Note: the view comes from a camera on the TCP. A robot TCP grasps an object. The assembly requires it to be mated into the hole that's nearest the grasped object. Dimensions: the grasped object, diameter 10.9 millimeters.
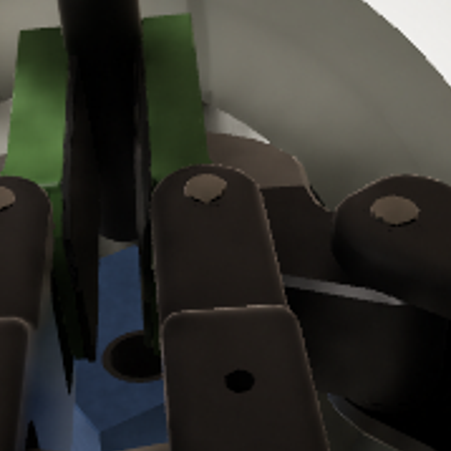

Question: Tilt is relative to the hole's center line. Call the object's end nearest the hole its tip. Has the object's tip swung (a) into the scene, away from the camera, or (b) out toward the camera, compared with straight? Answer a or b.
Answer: a
